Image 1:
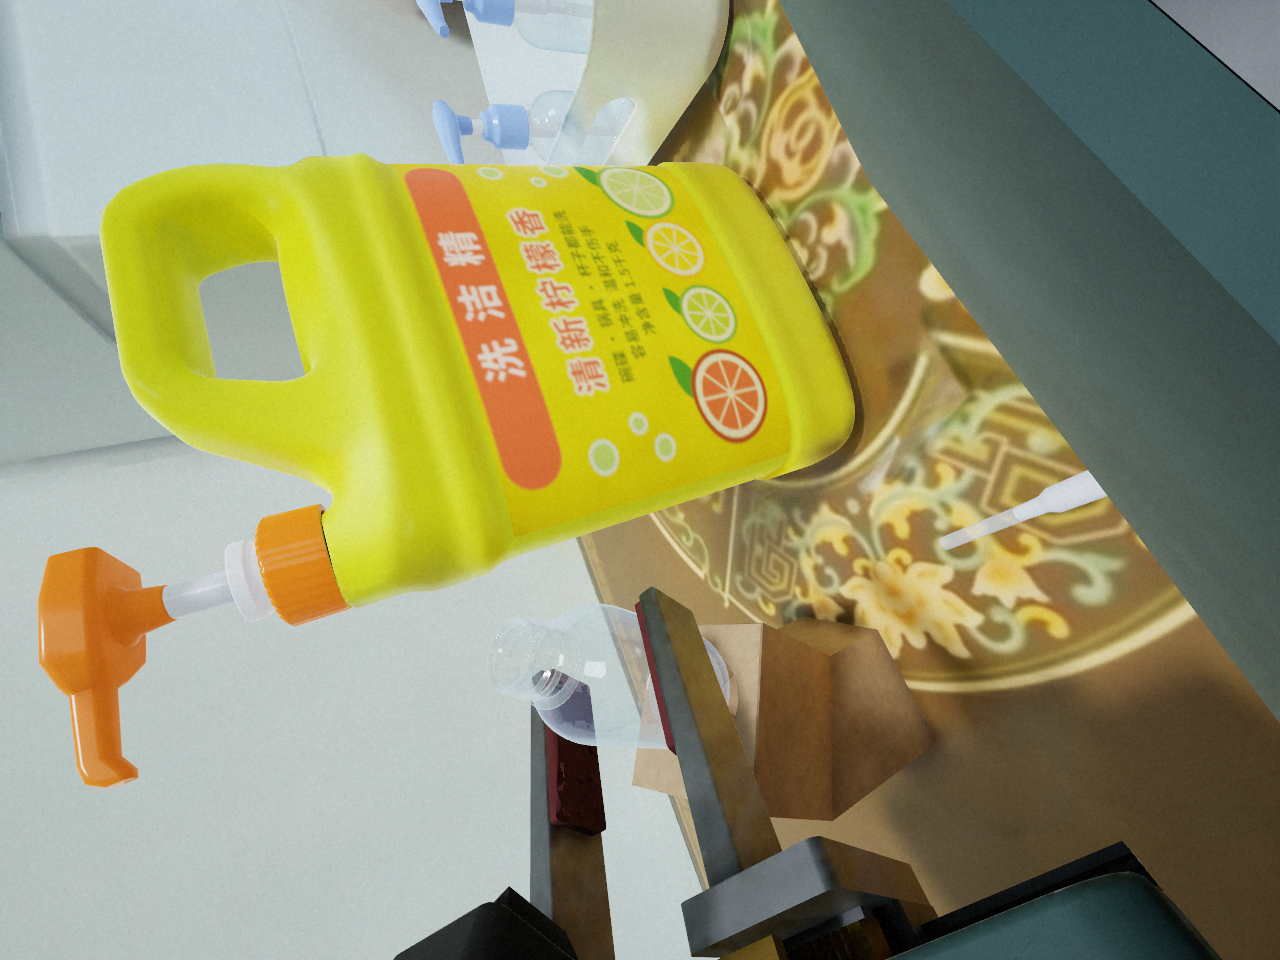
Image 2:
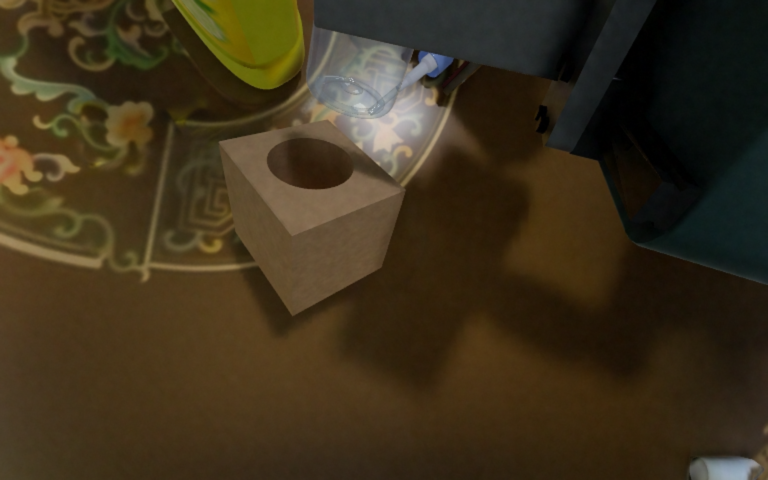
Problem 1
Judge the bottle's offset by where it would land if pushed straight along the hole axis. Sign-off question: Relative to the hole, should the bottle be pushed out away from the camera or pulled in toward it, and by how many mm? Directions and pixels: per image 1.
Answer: Out away from the camera, 15.6 mm
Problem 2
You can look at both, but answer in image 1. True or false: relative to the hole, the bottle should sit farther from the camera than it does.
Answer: True
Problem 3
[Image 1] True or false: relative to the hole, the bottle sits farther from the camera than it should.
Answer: False
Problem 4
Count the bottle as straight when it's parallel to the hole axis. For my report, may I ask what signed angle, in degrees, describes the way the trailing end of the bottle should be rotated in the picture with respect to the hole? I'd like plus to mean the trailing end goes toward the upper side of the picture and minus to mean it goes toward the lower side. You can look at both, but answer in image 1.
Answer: +3°
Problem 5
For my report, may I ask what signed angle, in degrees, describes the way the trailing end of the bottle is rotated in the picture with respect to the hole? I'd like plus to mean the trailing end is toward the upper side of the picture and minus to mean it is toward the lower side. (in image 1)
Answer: -3°
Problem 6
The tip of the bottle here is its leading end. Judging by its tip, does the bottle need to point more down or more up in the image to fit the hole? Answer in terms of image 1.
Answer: down
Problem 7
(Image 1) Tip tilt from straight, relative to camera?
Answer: 6° away from the camera.
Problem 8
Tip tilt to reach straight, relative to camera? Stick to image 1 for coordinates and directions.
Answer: 6° toward the camera.
